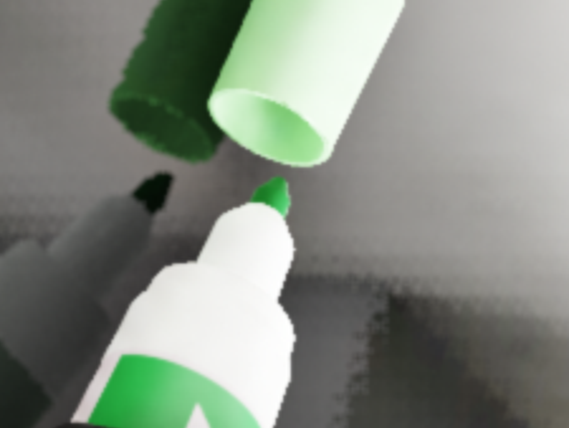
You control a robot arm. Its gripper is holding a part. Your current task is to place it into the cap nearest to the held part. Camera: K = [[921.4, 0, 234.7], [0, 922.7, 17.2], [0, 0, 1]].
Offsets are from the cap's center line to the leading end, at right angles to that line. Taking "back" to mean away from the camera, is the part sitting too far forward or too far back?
too far back
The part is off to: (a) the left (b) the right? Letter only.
b
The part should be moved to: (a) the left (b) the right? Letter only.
a
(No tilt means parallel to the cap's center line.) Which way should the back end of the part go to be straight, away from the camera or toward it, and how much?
Away from the camera, 16 degrees.
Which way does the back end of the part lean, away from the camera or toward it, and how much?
Toward the camera, 16 degrees.
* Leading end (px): (280, 180)
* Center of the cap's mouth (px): (267, 128)
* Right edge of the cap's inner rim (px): (323, 154)
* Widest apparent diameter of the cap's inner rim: 120 px
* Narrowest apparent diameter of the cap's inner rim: 52 px
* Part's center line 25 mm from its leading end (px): (200, 362)
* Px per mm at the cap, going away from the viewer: 3.7
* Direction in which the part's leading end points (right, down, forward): [0.35, -0.59, 0.73]
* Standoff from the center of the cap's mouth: 3.9 mm
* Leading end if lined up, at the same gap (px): (255, 156)
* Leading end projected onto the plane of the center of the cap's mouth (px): (292, 153)
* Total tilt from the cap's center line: 16°
